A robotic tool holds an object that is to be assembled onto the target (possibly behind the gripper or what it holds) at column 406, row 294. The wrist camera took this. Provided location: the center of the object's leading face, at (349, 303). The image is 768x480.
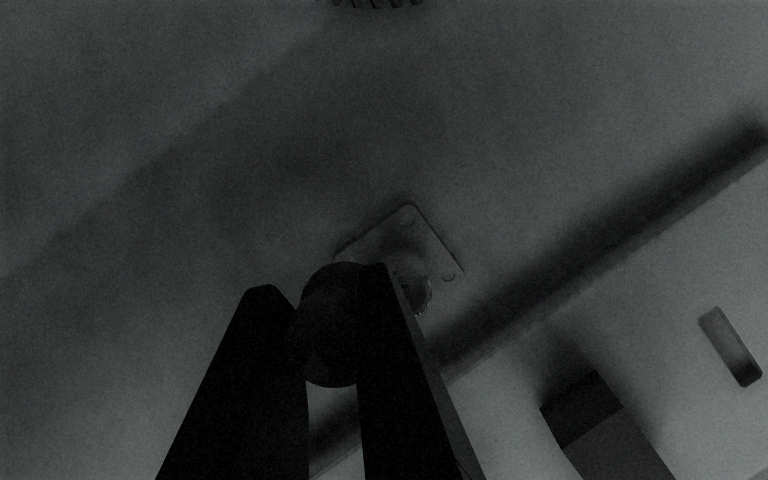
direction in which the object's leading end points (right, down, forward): [0.17, -0.37, 0.92]
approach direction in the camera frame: [-0.06, -0.24, 0.97]
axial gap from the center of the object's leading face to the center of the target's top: 2.4 mm
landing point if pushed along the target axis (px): (348, 298)
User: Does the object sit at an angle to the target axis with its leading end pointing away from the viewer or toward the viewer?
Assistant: toward
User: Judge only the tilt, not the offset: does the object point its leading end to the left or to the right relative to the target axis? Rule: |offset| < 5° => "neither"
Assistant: right
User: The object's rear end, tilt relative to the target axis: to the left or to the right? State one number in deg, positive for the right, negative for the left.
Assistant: -14
